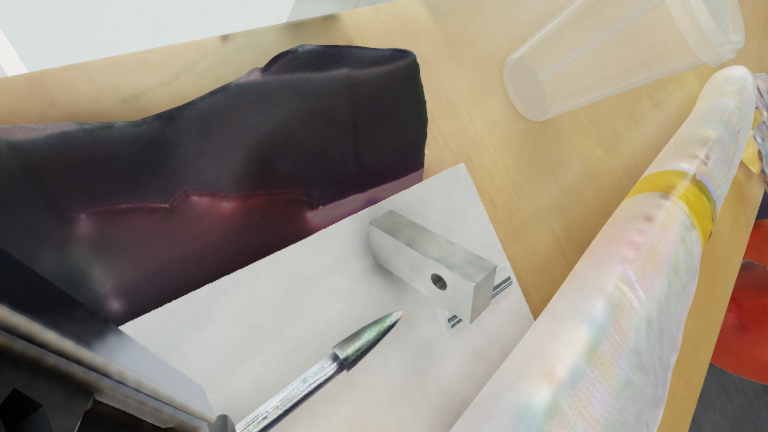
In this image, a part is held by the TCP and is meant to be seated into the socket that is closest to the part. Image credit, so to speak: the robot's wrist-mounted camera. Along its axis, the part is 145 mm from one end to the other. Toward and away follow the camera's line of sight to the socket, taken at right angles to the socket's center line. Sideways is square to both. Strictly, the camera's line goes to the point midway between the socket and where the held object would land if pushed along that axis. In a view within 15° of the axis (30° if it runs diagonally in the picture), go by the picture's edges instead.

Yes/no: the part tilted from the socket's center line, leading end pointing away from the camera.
No

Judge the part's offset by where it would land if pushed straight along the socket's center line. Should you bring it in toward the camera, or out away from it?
In toward the camera

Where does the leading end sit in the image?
(402, 311)

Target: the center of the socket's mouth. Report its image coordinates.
(438, 281)

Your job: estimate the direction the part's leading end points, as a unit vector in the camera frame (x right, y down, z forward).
[0.77, -0.48, 0.42]

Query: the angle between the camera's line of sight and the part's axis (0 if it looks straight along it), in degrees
71

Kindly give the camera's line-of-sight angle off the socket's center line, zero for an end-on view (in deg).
56

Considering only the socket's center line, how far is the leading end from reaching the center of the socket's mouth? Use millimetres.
19.4 mm

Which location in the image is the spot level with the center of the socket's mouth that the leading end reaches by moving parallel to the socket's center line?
(434, 284)

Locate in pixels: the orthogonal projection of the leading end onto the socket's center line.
(405, 309)

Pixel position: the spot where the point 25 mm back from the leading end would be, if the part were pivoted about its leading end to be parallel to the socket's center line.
(352, 353)

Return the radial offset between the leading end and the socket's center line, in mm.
3.8
